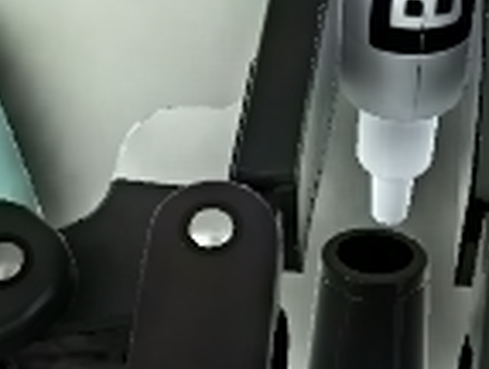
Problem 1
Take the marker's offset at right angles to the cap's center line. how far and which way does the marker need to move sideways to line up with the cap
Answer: 1.6 mm left
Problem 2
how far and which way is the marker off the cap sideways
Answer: 1.6 mm right
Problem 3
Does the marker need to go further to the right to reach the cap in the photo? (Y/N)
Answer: N
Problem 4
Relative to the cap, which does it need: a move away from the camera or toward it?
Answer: toward
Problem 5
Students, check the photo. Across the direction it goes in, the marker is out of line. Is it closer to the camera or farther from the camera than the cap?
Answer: Farther
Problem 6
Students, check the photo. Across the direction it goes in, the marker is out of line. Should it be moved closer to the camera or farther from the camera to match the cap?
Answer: Closer
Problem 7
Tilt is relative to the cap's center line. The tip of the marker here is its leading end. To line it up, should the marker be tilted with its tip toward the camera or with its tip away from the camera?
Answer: Tilt it 13° with its tip toward the camera.
